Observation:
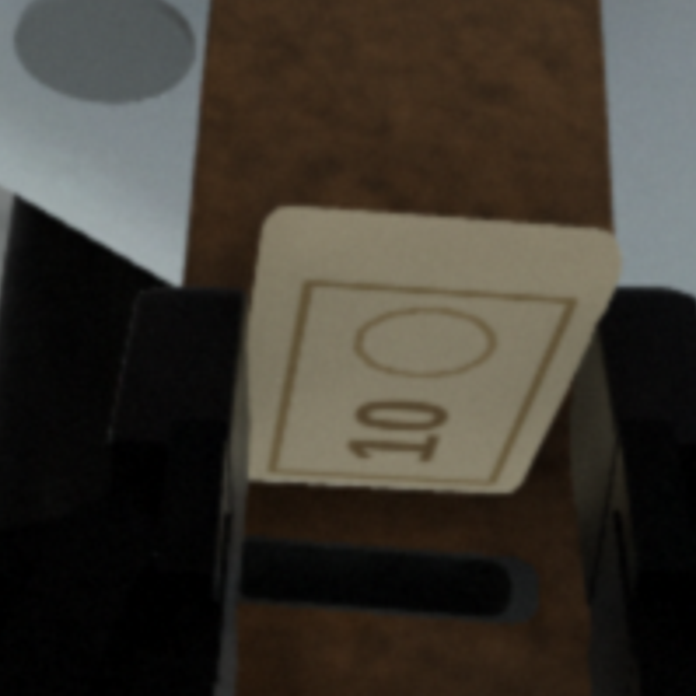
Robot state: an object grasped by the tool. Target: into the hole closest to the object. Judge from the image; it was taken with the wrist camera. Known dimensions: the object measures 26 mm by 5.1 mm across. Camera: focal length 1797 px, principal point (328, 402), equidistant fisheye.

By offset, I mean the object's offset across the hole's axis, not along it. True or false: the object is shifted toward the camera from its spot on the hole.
False
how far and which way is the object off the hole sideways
3.2 mm left
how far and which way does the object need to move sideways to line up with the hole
3.2 mm right
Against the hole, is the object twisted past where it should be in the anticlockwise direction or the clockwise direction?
anticlockwise
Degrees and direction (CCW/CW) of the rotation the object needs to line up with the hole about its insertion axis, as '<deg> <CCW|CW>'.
2 CW
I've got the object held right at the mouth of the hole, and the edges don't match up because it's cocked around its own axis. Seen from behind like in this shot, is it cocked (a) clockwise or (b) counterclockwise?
b
